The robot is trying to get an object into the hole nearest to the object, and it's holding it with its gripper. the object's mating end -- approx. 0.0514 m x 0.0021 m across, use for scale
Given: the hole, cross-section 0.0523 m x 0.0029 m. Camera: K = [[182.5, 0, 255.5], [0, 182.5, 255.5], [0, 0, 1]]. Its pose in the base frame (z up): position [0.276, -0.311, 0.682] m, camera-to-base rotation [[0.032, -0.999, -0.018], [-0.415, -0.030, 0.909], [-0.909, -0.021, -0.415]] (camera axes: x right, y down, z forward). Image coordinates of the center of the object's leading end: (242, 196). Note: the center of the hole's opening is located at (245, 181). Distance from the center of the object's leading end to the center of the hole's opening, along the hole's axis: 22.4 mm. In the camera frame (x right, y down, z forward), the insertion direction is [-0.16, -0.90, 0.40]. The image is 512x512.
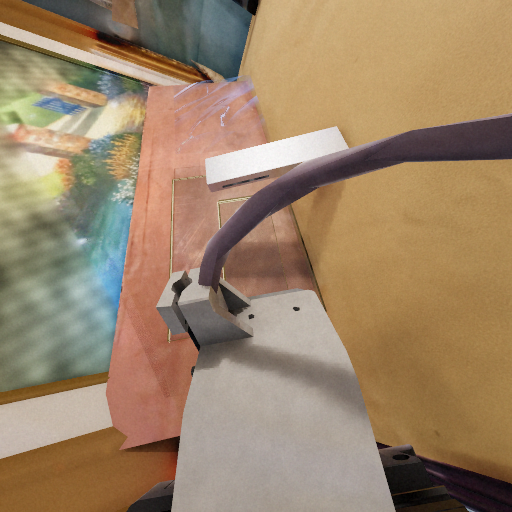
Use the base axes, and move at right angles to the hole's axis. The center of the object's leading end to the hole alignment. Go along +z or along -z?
-z
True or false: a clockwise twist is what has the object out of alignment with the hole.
True
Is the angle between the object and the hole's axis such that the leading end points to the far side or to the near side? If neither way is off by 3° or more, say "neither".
neither
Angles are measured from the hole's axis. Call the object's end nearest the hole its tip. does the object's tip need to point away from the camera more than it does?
yes
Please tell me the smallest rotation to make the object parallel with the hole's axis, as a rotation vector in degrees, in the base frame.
[0, 0, 2]
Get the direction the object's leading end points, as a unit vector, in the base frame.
[0.90, 0.43, 0.00]
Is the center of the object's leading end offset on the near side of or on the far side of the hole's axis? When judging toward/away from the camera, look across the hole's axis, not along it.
Near side
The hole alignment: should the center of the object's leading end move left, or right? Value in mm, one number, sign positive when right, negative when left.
6
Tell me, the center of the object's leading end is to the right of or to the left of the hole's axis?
Left
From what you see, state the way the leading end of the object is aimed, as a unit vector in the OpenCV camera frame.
[-0.15, -0.92, 0.37]
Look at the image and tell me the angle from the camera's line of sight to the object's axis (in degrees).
50°
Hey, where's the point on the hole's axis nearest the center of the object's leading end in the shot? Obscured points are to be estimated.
(248, 197)
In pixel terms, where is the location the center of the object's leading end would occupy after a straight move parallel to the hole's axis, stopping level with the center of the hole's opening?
(239, 180)
